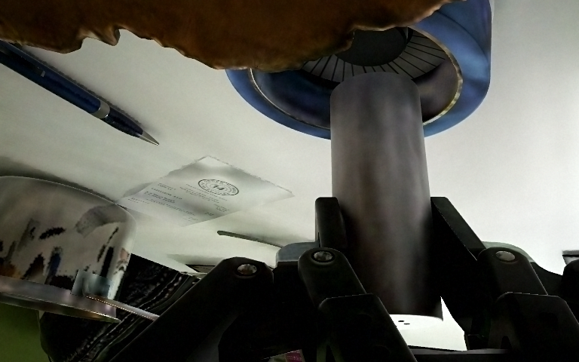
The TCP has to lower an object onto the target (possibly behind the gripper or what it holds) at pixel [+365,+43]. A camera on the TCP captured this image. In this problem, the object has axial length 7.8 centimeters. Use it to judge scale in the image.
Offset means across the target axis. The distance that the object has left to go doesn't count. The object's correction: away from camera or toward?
Toward the camera.

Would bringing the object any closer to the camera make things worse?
No

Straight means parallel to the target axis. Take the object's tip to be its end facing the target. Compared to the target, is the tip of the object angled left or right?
Left.

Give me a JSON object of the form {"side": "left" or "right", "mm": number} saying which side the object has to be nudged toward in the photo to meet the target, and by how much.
{"side": "left", "mm": 5.6}

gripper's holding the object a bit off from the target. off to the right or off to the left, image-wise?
to the right
